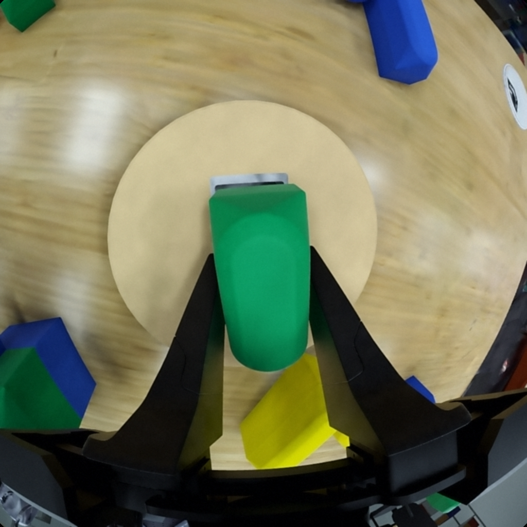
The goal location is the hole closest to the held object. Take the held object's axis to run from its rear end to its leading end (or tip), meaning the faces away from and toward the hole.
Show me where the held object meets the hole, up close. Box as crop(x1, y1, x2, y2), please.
crop(60, 120, 350, 410)
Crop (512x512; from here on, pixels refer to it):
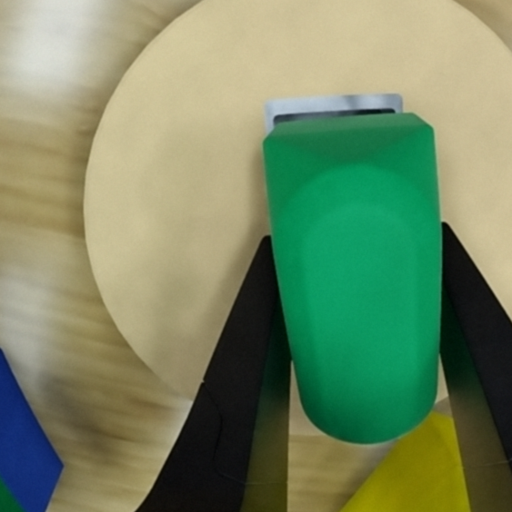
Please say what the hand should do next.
Tilt the held object's rear end 9 deg to the right and 7 deg toward the top of the picture, pivoting on its leading end. Turn it 2 deg clockwise, as seen from its rear end. Then push it straight in.
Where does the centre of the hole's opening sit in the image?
(342,228)
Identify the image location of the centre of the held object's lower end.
(356,248)
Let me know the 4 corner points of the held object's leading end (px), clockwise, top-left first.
(274,122), (417,111), (420,347), (307,356)
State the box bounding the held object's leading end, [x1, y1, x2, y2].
[274, 111, 420, 356]
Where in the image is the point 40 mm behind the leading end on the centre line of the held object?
(365,347)
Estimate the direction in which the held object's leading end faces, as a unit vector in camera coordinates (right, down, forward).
[-0.05, -0.42, 0.91]
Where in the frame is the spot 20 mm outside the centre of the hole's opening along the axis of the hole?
(356,249)
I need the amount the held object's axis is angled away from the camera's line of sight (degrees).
24 deg
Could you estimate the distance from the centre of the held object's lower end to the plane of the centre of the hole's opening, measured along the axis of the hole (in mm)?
17.6 mm
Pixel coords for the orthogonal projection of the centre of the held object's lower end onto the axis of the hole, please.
(354,247)
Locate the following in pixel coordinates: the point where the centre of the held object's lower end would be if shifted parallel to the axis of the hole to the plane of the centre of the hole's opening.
(343,229)
